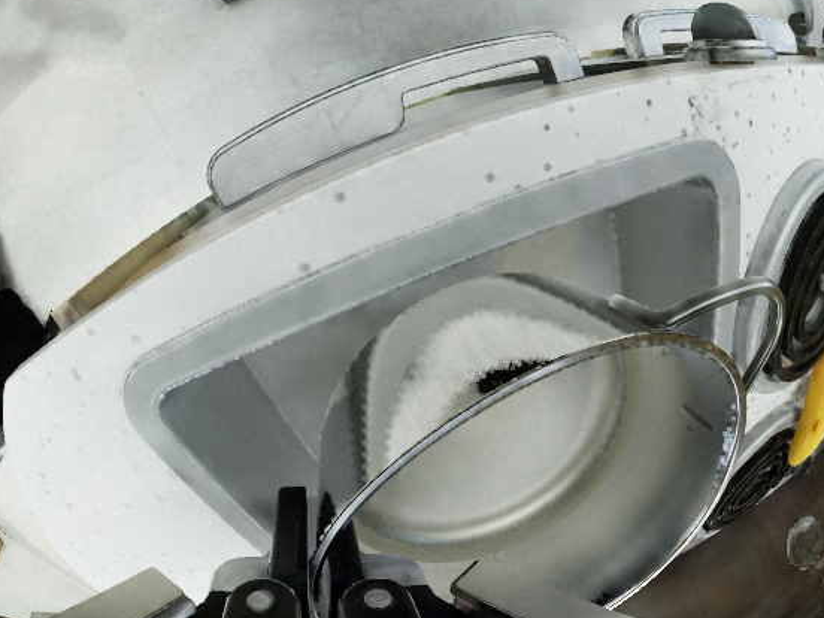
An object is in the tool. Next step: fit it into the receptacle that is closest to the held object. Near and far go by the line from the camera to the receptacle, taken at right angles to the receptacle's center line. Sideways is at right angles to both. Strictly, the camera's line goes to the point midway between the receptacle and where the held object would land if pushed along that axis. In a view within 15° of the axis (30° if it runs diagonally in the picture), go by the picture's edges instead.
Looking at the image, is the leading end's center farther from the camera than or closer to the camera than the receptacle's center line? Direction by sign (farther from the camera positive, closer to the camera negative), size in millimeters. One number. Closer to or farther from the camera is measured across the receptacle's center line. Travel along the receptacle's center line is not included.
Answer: -20

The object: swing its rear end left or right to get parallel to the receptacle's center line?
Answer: Left

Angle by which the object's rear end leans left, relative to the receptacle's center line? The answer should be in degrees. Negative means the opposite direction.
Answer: -5
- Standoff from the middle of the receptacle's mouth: 7 mm
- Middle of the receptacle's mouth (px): x=500, y=445
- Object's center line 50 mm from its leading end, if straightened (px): x=532, y=545
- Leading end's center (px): x=484, y=428

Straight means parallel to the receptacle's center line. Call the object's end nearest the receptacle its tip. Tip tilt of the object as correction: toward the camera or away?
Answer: As correction, the tip should be tilted 3° toward the camera.

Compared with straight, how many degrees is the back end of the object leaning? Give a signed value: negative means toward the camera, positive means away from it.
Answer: -3°

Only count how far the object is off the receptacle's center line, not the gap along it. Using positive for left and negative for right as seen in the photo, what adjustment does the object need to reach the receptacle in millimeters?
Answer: -3 mm
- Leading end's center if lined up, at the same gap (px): x=505, y=456
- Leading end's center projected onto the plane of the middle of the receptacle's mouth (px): x=479, y=416
